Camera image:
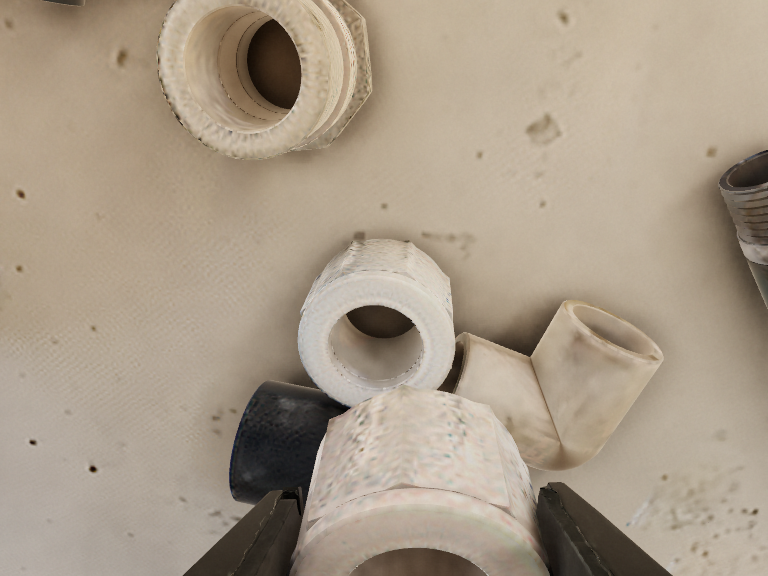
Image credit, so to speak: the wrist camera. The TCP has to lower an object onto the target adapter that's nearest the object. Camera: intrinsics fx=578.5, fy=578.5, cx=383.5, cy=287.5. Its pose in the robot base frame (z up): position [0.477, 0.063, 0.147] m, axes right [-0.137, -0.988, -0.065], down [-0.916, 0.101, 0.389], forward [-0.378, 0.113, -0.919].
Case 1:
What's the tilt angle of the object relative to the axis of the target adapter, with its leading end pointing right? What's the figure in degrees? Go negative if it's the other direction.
-1.2

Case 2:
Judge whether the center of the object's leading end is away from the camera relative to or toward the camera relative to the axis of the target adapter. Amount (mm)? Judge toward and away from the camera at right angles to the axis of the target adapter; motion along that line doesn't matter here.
Away, 5.3 mm

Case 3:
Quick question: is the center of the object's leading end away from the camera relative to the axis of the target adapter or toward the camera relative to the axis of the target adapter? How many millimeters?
Away, 5.3 mm

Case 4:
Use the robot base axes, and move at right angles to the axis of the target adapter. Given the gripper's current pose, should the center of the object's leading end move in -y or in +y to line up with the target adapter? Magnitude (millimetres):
+y, 9.7 mm

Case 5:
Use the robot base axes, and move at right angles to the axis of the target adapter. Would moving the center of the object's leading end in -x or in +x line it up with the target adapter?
+x

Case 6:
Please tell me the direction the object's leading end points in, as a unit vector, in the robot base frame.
[0.02, 0.02, -1.00]

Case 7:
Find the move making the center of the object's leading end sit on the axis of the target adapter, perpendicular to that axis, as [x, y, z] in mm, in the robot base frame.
[7.5, 9.7, 0.0]
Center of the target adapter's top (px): (375, 348)
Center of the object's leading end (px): (417, 474)
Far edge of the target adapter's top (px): (370, 414)
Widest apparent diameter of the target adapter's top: 159 px
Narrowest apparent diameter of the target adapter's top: 138 px
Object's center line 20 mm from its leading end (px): (418, 566)
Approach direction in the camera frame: [0.07, -0.39, 0.92]
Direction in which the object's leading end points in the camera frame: [0.05, -0.41, 0.91]
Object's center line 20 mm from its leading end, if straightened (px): (416, 564)
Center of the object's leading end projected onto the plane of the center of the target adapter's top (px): (419, 371)
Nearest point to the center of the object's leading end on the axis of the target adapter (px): (359, 444)
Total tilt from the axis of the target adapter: 1.6 degrees
